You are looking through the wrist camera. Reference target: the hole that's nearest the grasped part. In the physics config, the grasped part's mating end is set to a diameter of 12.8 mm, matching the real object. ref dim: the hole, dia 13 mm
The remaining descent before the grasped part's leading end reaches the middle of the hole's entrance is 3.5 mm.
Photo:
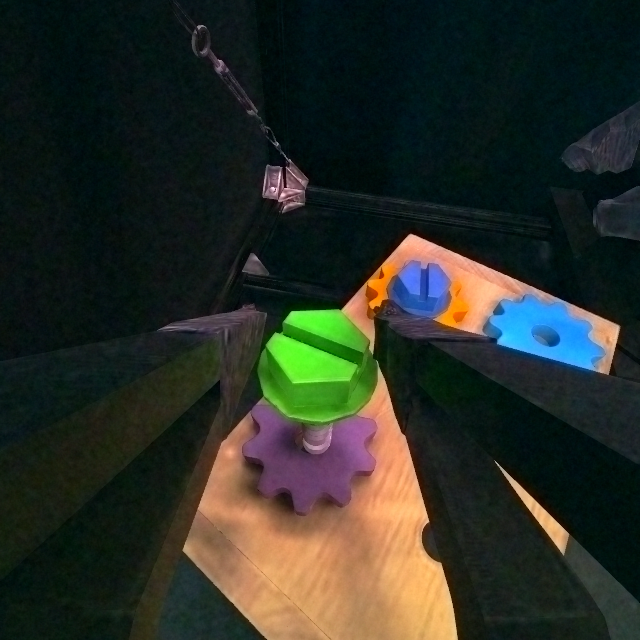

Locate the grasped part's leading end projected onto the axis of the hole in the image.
(311, 432)
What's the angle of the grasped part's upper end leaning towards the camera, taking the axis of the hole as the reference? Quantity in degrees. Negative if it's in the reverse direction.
-5
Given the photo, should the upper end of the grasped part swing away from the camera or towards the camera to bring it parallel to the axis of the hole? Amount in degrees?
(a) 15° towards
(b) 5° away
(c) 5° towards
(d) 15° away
c
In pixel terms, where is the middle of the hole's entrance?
(311, 435)
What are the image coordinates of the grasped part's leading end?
(316, 440)
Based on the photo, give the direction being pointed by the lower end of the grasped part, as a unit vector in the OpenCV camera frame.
[-0.01, 0.68, 0.74]
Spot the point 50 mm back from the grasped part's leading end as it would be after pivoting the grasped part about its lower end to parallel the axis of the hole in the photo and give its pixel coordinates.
(318, 380)
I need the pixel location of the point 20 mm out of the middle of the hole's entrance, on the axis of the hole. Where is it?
(311, 416)
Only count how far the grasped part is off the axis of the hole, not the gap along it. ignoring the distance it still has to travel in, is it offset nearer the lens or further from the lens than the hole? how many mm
nearer the lens, 3.1 mm
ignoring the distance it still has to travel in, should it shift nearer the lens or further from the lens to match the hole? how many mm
further from the lens, 3.1 mm
